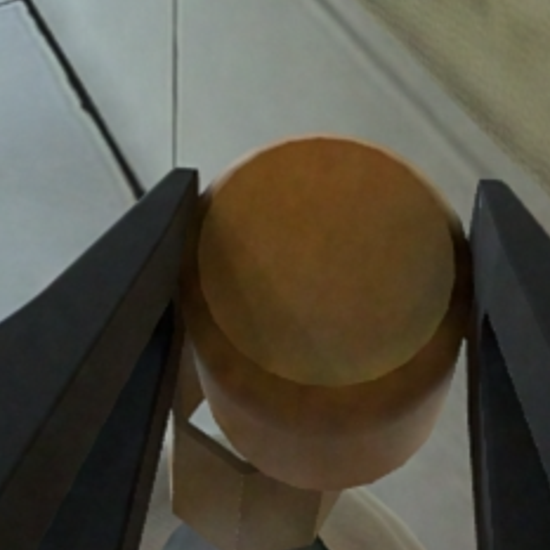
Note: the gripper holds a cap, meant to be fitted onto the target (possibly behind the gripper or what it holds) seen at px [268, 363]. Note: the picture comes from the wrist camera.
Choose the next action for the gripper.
Tilt the cap's upper end 11 degrees to the far side, pivoting on its leading end. Shift the cap 7 mm left. Then slide it straight on.
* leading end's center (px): (325, 347)
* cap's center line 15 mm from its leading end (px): (333, 301)
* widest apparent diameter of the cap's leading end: 264 px
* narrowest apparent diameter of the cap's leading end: 252 px
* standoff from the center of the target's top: 5 mm
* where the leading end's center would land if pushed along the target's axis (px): (322, 366)
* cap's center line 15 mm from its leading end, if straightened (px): (337, 280)
